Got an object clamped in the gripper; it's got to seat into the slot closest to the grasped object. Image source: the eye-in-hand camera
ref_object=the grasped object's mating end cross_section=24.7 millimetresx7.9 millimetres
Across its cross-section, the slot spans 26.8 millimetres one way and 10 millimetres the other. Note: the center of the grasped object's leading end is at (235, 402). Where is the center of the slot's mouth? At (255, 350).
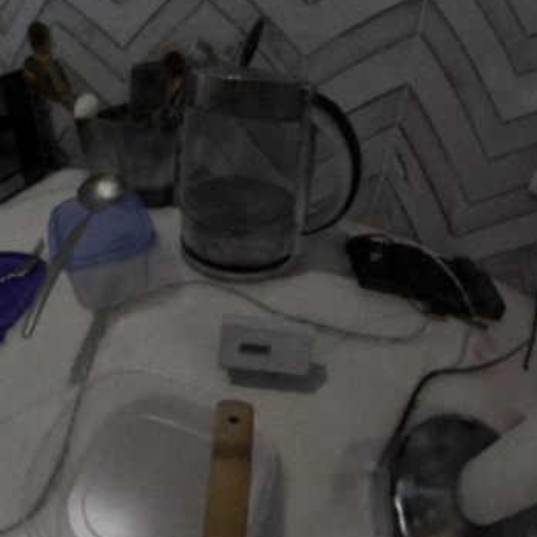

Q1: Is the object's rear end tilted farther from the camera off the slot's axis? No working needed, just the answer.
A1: Yes

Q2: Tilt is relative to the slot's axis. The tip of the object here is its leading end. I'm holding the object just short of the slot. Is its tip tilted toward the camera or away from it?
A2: Toward the camera.

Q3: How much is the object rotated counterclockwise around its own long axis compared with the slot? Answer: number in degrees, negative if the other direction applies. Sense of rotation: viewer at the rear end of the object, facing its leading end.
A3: -0.1

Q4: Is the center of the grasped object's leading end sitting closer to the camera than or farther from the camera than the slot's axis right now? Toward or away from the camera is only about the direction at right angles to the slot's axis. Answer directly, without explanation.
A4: Farther

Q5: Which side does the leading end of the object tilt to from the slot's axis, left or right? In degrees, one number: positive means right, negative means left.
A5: 0.6

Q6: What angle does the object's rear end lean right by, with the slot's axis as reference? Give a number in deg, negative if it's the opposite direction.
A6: -0.6

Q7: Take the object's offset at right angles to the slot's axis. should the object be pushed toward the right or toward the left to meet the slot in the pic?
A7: toward the right

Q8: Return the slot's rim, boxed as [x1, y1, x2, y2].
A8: [238, 342, 271, 357]

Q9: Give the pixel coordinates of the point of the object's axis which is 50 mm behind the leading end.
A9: (230, 464)

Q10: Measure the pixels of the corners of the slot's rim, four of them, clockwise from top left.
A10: (240, 342), (271, 346), (269, 357), (238, 353)

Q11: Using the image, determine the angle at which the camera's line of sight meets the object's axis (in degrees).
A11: 46.1 degrees

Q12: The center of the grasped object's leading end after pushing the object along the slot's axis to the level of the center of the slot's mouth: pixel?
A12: (238, 355)
